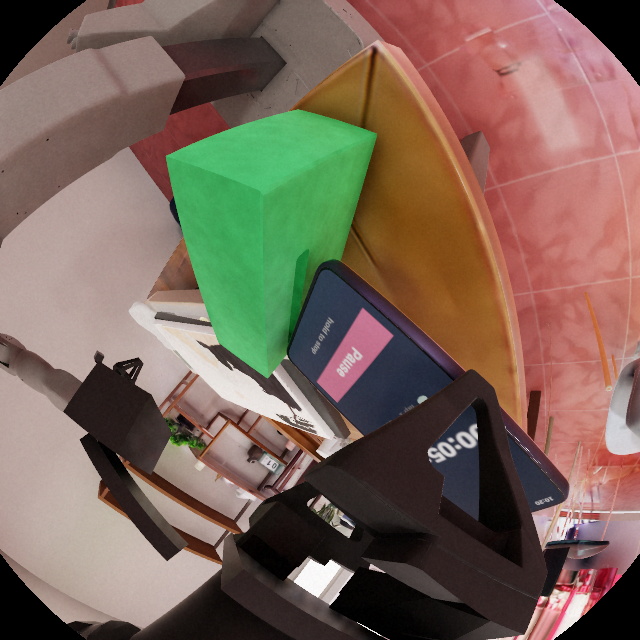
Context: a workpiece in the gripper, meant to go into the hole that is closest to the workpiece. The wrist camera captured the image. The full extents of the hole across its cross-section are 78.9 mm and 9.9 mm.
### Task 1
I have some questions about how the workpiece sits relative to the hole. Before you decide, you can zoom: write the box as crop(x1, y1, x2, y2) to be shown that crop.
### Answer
crop(230, 100, 610, 480)
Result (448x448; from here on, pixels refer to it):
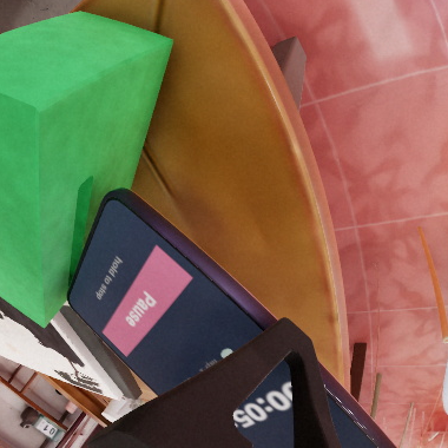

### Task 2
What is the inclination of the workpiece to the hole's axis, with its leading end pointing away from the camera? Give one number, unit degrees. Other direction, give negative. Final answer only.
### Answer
8

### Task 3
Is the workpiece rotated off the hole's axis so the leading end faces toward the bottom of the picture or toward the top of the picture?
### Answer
Up

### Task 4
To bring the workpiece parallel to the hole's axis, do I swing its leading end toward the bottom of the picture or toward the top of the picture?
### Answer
Down

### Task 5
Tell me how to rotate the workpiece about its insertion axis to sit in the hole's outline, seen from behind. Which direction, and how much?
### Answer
Counterclockwise, 13 degrees
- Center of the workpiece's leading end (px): (86, 249)
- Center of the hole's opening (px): (77, 243)
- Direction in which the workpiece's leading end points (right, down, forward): [-0.69, -0.66, 0.30]
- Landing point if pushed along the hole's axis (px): (78, 244)
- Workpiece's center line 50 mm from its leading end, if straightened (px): (182, 308)
